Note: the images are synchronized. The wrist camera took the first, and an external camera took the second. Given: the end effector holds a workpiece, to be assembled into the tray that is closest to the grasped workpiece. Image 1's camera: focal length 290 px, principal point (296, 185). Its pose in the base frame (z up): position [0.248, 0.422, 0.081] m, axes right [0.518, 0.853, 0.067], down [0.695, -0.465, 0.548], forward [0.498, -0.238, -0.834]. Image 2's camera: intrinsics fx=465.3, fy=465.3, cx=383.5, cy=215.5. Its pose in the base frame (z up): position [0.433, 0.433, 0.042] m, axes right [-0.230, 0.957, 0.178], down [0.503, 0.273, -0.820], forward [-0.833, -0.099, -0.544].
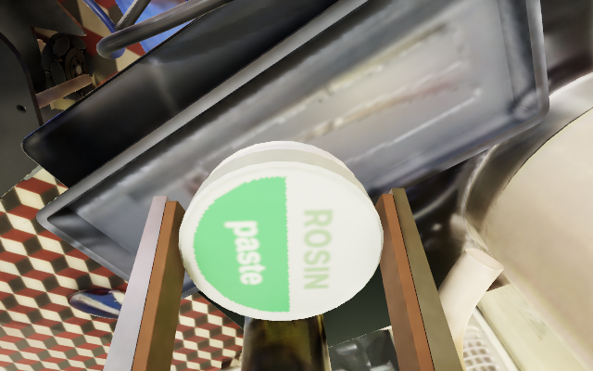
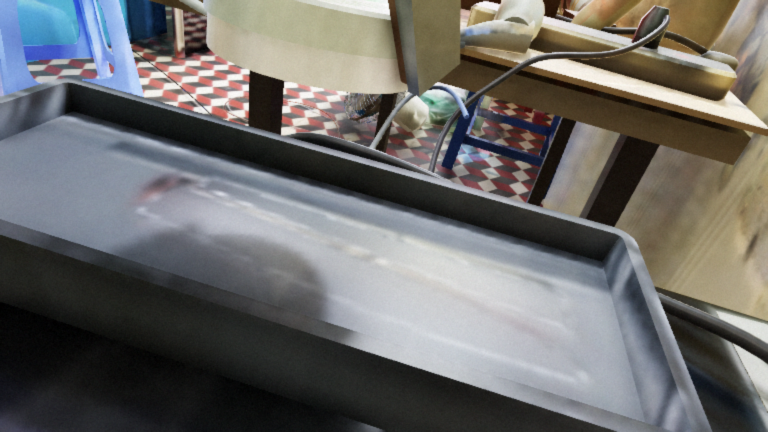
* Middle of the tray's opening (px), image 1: (280, 169)
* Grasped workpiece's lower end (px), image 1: (282, 219)
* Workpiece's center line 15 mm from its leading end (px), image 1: (282, 248)
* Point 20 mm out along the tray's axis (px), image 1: (281, 191)
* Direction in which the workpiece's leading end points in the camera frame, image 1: [-0.04, -0.48, 0.88]
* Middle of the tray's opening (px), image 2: (284, 205)
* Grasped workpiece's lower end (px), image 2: (315, 59)
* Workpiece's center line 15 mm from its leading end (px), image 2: (323, 3)
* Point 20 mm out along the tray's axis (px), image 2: (288, 151)
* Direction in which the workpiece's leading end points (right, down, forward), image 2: [-0.21, 0.85, 0.48]
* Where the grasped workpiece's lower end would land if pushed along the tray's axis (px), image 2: (301, 200)
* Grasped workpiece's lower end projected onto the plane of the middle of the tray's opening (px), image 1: (280, 156)
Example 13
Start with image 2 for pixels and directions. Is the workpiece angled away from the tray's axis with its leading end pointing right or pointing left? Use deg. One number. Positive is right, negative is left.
-3
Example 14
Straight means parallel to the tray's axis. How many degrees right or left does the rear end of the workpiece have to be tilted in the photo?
3° left.
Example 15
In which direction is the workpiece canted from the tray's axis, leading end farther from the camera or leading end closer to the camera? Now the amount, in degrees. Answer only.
Closer, 4 deg
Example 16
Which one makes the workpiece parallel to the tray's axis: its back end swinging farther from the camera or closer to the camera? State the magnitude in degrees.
Closer, 4 deg
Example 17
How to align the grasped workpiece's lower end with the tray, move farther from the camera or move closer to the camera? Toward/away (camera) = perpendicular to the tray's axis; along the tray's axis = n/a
Closer
